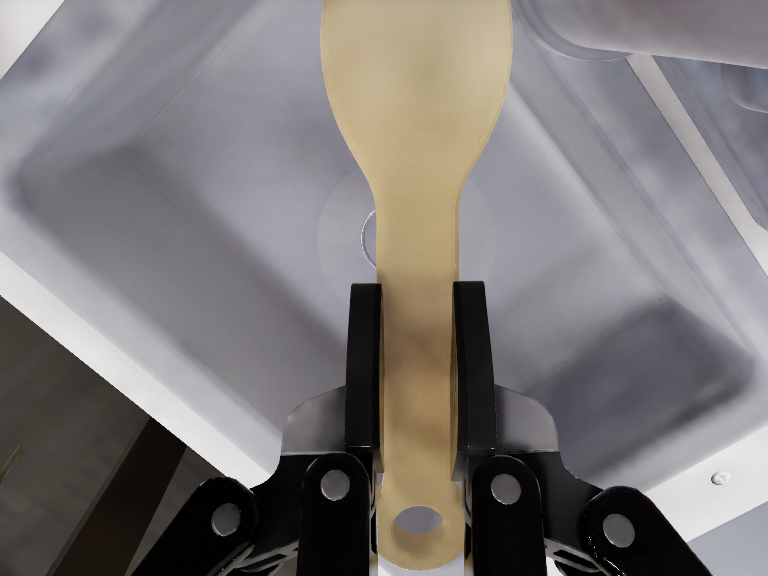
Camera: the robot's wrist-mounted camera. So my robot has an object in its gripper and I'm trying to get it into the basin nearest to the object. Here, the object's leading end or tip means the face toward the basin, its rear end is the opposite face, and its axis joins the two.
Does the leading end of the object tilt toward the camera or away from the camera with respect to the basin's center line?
Away

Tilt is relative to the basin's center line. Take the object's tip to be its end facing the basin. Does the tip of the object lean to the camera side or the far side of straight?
It leans to the far side, by 8°.

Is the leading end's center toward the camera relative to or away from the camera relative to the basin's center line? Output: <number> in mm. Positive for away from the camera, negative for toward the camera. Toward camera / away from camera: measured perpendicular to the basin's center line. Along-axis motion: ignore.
-26

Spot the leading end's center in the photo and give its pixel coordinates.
(414, 277)

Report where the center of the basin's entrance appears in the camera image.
(408, 292)

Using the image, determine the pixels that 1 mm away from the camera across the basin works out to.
2.7

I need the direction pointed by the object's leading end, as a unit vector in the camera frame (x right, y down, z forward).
[0.03, -0.28, 0.96]

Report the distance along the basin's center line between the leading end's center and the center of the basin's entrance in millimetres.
47 mm

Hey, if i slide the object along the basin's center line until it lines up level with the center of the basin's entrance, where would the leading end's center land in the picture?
(409, 218)

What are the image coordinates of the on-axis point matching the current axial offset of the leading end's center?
(412, 368)
